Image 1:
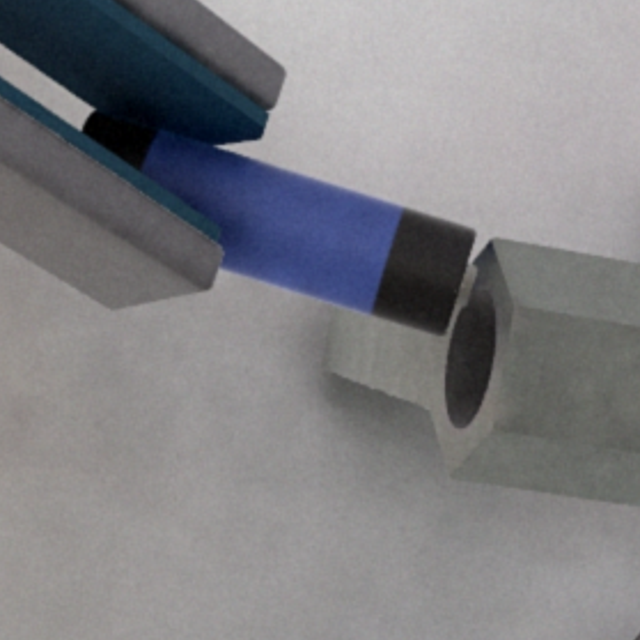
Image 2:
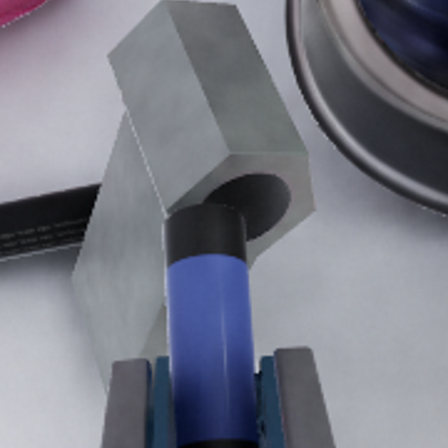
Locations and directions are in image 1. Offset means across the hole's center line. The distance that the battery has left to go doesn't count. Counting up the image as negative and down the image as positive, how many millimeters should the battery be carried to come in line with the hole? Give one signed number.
+8.5 mm
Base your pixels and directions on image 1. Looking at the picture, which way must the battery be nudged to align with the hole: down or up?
Down
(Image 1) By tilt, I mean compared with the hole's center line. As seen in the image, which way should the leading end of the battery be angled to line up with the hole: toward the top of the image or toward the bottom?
top
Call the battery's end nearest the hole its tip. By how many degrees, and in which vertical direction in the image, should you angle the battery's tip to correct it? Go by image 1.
8° up
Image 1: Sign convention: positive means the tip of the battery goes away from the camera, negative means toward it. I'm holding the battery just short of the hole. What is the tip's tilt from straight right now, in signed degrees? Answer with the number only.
-18
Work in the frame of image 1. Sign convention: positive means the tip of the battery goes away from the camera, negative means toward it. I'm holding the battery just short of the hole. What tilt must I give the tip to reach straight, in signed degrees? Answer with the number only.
18
